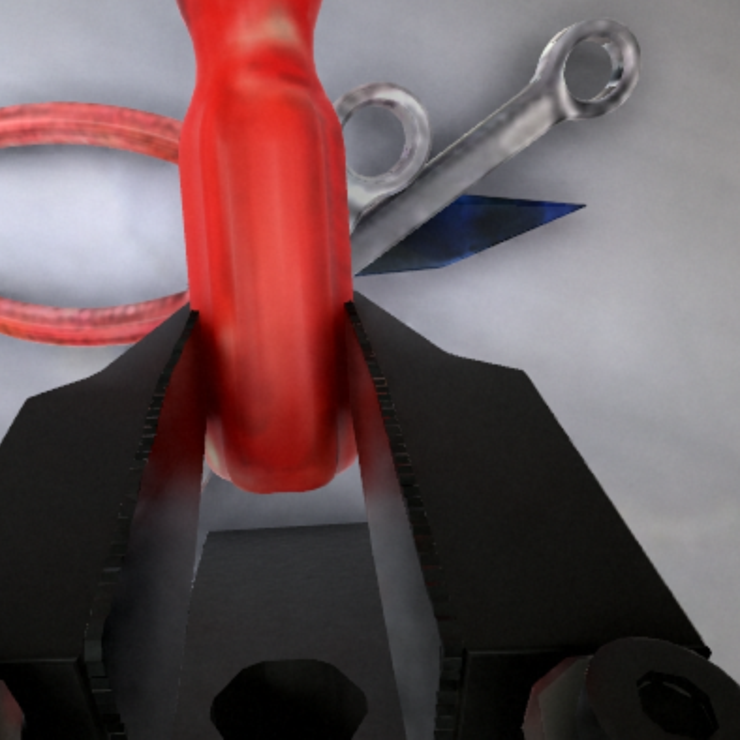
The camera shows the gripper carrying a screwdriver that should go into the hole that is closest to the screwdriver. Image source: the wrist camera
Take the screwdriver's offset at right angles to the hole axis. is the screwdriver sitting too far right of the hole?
yes
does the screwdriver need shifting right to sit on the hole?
no
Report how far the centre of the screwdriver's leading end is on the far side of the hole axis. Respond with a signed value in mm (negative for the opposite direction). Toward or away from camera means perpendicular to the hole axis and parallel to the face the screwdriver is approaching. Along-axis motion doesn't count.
-2
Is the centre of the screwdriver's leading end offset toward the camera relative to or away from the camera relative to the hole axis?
toward
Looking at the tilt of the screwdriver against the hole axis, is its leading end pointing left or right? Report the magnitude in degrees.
left, 1°
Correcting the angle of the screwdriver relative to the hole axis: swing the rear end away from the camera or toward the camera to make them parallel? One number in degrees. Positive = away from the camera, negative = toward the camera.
0
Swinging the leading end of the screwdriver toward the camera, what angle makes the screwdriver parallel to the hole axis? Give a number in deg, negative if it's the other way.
0
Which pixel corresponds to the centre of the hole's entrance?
(288, 705)
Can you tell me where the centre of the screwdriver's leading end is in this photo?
(283, 480)
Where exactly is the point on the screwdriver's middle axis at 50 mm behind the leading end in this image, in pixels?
(257, 95)
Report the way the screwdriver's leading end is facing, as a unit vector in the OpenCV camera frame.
[0.07, 0.99, 0.10]
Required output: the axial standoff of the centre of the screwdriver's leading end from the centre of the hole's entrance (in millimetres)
33 mm
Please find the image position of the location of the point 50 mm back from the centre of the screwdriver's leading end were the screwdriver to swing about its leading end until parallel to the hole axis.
(254, 96)
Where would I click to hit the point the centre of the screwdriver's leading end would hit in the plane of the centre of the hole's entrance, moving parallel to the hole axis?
(301, 714)
